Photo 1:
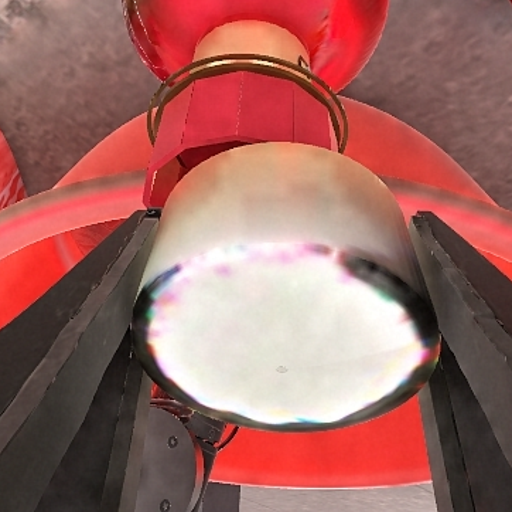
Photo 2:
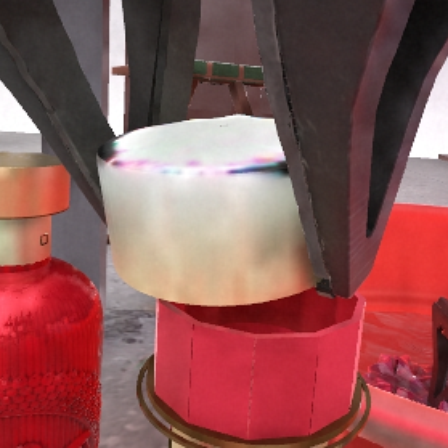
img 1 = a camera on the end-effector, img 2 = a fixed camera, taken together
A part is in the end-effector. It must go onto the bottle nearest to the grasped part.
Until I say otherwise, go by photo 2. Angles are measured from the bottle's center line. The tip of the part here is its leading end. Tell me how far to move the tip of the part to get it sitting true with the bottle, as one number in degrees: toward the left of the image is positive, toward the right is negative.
5.2°
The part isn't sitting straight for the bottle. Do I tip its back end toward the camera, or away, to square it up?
Away
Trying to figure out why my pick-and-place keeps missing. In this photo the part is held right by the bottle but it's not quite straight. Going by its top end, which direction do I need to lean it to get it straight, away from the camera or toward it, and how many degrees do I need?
Away from the camera, 8.0°
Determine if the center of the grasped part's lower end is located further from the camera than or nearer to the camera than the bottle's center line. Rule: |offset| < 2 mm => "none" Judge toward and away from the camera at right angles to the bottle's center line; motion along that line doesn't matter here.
Further
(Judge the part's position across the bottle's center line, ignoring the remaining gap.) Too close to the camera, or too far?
Too far.
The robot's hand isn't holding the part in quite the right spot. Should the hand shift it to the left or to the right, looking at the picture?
It should shift it to the right.
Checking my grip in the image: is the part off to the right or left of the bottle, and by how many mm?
Left, 6.5 mm
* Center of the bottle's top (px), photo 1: (241, 206)
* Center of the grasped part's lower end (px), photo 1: (280, 236)
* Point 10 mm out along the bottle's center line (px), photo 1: (237, 251)
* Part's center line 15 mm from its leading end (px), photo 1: (280, 308)
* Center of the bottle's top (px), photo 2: (260, 288)
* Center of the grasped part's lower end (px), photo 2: (230, 247)
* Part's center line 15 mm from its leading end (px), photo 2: (227, 176)
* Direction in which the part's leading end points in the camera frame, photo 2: [0.03, 0.95, 0.32]
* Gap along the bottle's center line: 6.4 mm
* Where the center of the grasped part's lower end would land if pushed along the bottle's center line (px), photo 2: (228, 278)
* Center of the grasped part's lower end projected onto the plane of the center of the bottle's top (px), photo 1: (280, 208)
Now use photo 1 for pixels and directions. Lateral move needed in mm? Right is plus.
-7.9 mm
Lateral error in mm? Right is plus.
7.9 mm
